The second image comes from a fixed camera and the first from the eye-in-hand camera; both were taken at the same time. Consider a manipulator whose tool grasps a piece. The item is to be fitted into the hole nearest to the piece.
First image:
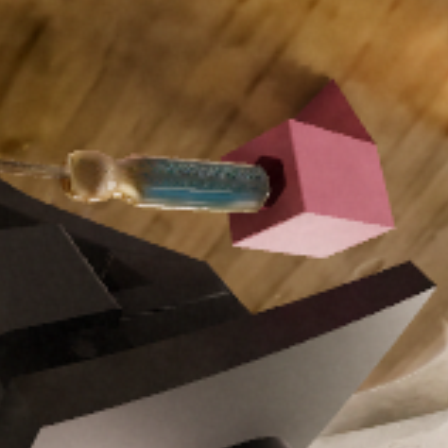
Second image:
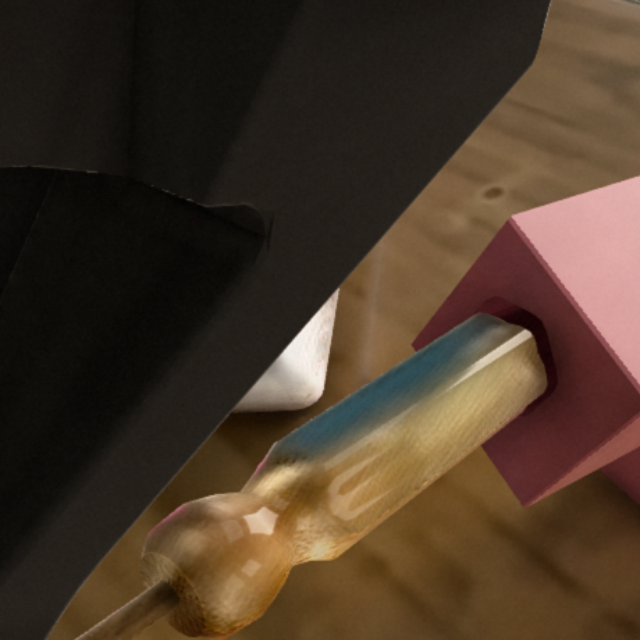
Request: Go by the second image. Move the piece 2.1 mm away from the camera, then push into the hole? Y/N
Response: No. Swing the piece's rear end 9° up in the image and 6° away from the camera, pivoting on its leading end. Then make that move, and slide it straight in.
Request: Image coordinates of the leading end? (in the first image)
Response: (260, 188)
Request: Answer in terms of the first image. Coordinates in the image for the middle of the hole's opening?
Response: (265, 181)
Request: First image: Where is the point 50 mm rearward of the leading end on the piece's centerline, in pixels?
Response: (91, 176)
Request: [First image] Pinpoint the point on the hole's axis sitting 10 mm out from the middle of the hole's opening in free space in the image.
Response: (238, 176)
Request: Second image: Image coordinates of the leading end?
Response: (511, 354)
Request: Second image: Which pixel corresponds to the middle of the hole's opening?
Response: (508, 356)
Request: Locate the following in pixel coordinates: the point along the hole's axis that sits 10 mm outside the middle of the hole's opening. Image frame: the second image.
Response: (451, 380)
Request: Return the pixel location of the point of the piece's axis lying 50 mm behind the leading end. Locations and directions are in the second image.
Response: (219, 562)
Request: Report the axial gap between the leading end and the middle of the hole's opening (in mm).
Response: 1.5 mm
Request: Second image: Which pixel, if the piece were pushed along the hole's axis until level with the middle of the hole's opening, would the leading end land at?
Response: (519, 351)
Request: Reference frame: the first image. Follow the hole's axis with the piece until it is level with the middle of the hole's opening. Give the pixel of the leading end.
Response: (264, 189)
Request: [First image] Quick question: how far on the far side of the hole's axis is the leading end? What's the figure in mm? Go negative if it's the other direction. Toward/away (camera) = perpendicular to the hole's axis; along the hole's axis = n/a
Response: -0.5
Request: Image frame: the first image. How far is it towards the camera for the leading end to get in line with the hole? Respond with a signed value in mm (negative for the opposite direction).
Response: -0.5
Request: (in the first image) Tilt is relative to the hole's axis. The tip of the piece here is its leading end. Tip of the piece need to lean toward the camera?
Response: No
